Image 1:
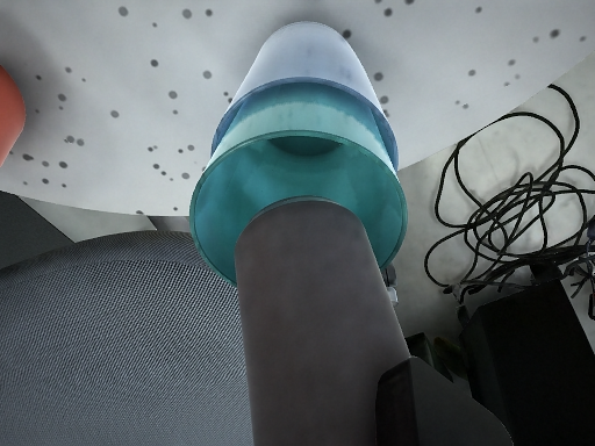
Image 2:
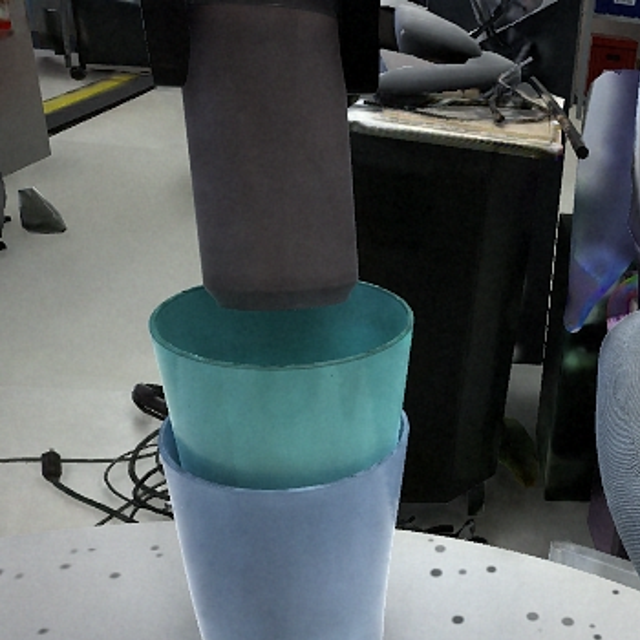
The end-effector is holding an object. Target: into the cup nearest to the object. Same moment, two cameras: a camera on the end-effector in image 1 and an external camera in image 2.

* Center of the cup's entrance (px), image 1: [298, 228]
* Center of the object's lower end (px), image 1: [297, 235]
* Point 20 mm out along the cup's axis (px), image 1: [295, 294]
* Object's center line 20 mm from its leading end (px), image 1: [316, 315]
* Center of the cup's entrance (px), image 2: [287, 315]
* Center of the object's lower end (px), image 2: [285, 301]
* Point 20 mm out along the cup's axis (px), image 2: [283, 215]
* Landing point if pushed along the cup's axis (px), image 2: [285, 316]
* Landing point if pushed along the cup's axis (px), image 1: [298, 226]
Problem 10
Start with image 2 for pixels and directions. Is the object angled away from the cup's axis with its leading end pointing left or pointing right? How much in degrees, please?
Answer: 2 degrees right
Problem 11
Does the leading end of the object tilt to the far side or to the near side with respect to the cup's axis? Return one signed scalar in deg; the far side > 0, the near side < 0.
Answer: -14
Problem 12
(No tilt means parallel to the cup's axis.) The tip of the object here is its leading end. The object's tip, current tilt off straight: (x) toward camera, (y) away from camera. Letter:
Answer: x
